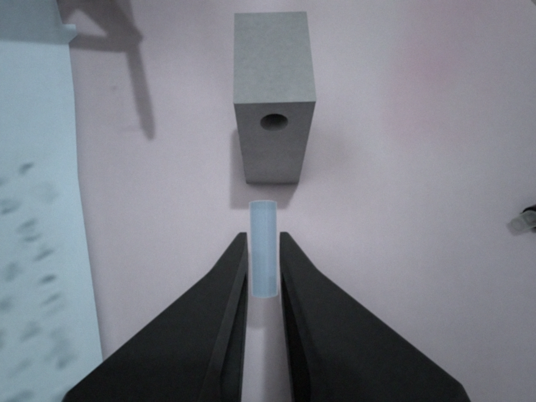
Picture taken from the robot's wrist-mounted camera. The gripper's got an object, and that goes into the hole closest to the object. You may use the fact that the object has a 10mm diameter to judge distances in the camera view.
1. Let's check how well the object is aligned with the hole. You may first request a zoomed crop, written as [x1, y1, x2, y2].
[160, 50, 400, 290]
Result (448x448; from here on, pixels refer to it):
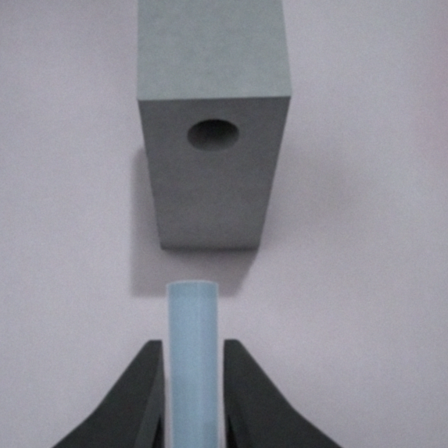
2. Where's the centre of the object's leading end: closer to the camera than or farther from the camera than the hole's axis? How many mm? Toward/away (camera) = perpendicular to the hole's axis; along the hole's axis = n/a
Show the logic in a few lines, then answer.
Leading end at (192,281), hole at (213,135)
Gap along the axis ≈ 27.6 mm
Pushed straight in, it lands at (188,161)
Its miss has a component of 25.1 px farther from the camera
Scale that way ≈ 2.85 px/mm
Offset = 25.1 / 2.85 = 8.8 mm
Final answer: 8.8 mm farther
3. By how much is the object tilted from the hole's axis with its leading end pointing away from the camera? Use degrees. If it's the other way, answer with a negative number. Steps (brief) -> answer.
If it were straight, the object would be seen about 68° from end-on
It's seen about 85° from end-on
Its tail end leans 85 - 68 = 17° farther from the camera, so its leading end points closer to the camera
Final answer: -17
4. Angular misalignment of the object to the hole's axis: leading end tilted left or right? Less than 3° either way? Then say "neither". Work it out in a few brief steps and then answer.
Leading end at (192,281)
30 mm back along its center line: (195,437)
If it were straight, that would be at (196,439)
The difference has a component of 2.6 px left
At about 5.45 px/mm, that's 2.6 / 5.45 = 0.5 mm
Its tail end leans asin(0.5 / 30) = 1° that way, so its leading end points right
Final answer: neither
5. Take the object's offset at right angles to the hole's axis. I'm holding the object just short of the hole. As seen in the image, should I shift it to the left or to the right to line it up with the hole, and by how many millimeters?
To the right, 5.2 mm
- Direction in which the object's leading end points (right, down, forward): [-0.02, -1.00, 0.09]
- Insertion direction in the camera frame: [-0.03, -0.93, 0.37]
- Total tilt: 17°
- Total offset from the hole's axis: 10.3 mm
